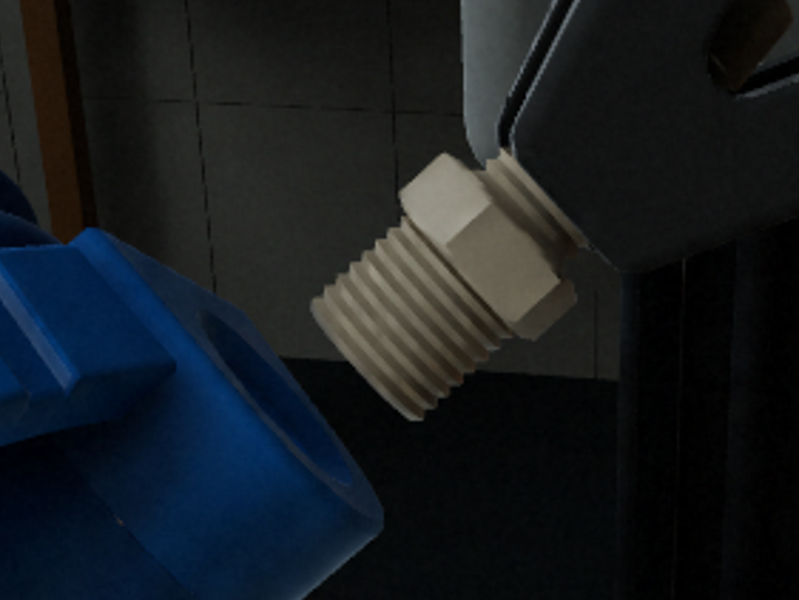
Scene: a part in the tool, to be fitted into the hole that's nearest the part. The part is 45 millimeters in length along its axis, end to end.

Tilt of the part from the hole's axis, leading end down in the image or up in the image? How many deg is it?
down, 2°
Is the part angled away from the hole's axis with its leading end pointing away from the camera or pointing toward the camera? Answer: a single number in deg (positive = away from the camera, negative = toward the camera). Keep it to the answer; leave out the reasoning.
-1
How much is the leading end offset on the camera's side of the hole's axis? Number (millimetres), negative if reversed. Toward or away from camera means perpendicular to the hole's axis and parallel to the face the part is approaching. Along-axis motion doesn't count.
+1.6
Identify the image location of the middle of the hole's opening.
(276, 397)
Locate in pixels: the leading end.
(361, 364)
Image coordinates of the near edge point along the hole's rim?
(262, 407)
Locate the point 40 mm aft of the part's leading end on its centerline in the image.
(728, 30)
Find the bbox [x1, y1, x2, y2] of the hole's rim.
[205, 317, 345, 477]
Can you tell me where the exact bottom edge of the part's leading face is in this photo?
(417, 424)
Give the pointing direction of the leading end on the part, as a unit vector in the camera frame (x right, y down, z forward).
[-0.74, 0.67, 0.04]
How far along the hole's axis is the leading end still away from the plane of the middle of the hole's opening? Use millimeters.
7.3 mm
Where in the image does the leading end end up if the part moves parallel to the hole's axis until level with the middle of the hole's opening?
(294, 422)
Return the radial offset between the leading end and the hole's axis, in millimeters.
3.0 mm
